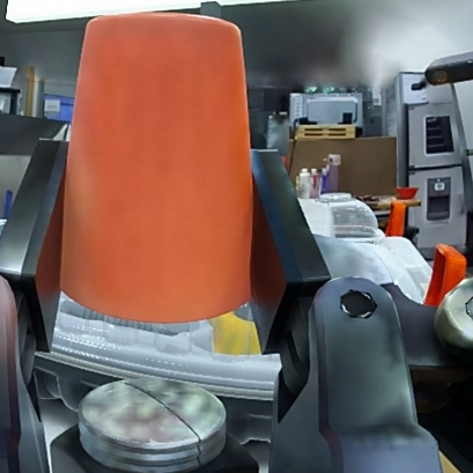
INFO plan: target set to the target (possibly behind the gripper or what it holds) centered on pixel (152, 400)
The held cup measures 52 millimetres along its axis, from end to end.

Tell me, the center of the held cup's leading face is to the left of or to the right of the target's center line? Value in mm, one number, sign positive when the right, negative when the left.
0
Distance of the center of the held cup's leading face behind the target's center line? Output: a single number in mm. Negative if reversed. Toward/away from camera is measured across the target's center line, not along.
4
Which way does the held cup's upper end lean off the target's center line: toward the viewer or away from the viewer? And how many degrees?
Toward, 7 degrees
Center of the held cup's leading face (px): (155, 280)
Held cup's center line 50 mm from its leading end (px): (162, 35)
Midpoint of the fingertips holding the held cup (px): (157, 179)
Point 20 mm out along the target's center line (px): (154, 319)
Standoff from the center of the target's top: 28 mm
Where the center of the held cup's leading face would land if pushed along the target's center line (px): (152, 392)
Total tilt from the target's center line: 7 degrees
